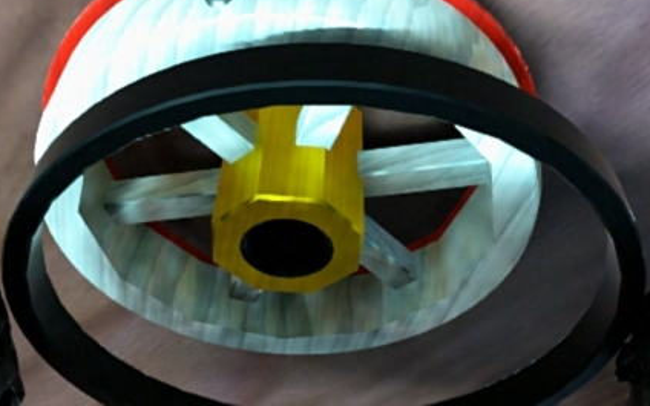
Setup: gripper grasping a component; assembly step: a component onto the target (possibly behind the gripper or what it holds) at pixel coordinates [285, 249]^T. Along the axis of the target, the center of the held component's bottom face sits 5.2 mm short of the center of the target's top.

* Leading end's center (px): (324, 285)
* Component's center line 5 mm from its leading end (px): (323, 320)
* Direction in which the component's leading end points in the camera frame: [0.01, -0.70, 0.72]
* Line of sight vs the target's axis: 51°
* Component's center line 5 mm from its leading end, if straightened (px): (323, 320)
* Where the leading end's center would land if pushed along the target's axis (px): (325, 252)
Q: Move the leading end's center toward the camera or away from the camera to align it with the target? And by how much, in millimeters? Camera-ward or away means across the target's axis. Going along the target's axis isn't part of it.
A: Toward, 0.1 mm
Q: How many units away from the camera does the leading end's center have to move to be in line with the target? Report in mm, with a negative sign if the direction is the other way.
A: -0.1
